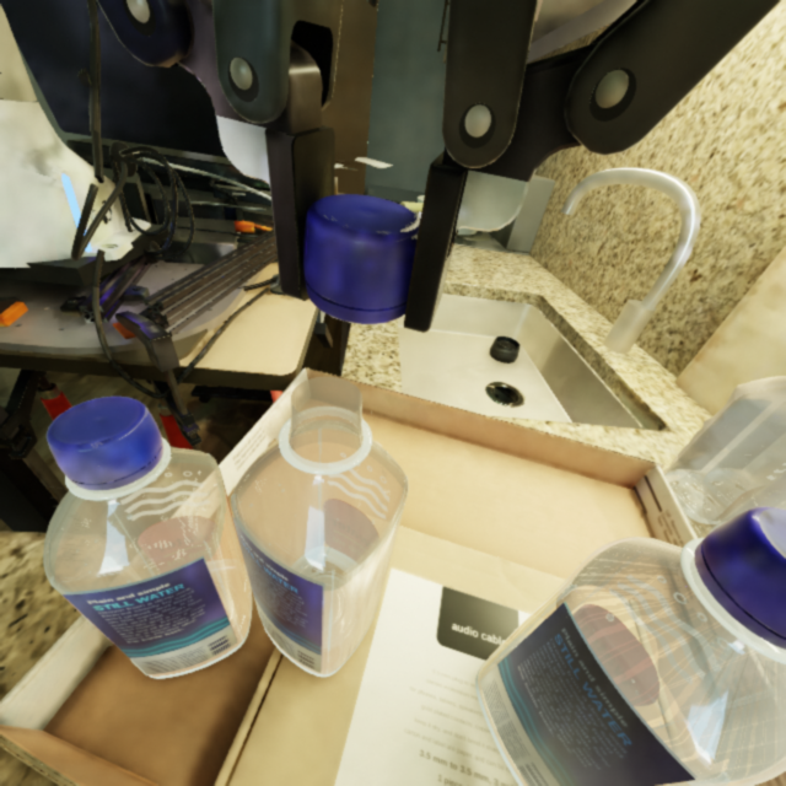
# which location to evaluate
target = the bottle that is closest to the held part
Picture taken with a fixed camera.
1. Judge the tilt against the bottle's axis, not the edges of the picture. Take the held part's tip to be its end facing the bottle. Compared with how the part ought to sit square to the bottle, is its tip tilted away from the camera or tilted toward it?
Away from the camera
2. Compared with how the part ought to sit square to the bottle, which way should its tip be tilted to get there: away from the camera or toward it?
Toward it
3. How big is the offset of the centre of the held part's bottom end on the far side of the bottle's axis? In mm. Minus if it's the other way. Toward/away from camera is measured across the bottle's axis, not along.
4
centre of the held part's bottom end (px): [360, 294]
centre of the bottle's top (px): [327, 396]
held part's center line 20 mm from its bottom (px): [367, 220]
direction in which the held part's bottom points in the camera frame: [-0.15, 0.68, 0.71]
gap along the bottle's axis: 34 mm
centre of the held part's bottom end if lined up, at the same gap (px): [329, 297]
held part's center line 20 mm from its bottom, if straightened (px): [367, 216]
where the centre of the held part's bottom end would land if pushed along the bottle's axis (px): [352, 390]
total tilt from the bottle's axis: 9 degrees
